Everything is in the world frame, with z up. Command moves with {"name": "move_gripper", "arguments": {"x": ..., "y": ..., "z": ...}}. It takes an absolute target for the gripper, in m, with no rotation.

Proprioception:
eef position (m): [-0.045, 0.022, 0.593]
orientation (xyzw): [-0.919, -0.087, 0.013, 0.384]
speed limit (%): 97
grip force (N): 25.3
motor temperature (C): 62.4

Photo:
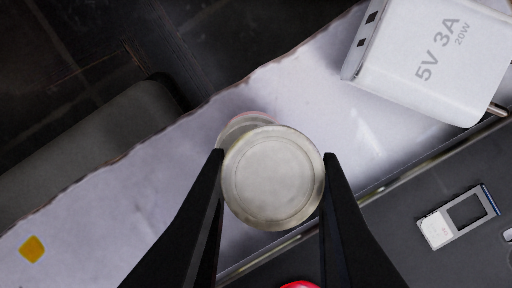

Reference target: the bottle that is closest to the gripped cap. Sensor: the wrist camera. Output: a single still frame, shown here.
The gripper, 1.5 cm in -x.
{"name": "move_gripper", "arguments": {"x": -0.060, "y": 0.022, "z": 0.593}}
